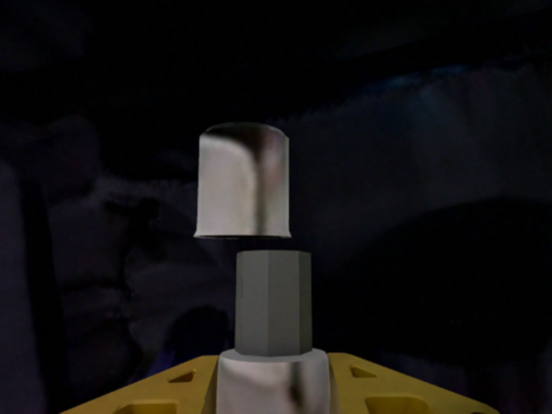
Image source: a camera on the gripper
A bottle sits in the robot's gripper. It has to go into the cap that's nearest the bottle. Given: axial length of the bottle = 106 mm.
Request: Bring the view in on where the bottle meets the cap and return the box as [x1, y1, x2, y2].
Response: [140, 134, 420, 414]
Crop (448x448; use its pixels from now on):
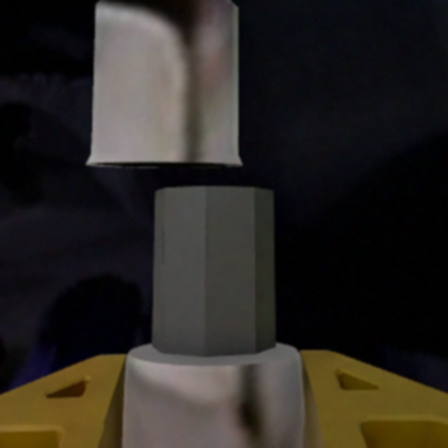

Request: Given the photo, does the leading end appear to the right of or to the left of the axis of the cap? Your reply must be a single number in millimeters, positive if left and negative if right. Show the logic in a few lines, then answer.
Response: Leading end at [213, 190], cap at [165, 165]
Gap along the axis ≈ 3.7 mm
Pushed straight in, it lands at [213, 164]
Its miss has a component of 48.1 px right
Scale that way ≈ 6.71 px/mm
Offset = 48.1 / 6.71 = 7.2 mm
Final answer: -7.2

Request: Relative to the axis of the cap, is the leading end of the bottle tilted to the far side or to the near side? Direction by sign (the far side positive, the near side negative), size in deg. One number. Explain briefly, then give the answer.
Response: Leading end at [213, 190]
30 mm back along its center line: [214, 409]
If it were straight, that would be at [212, 403]
The difference has a component of 6.4 px to the near side
At about 2.44 px/mm, that's 6.4 / 2.44 = 2.6 mm
Its back end leans asin(2.6 / 30) = 5° that way, so its leading end points to the far side
Final answer: 5
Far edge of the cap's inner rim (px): [167, 167]
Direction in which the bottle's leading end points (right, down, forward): [-0.01, -0.98, 0.20]
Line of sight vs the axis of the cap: 88°
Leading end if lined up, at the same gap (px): [165, 190]
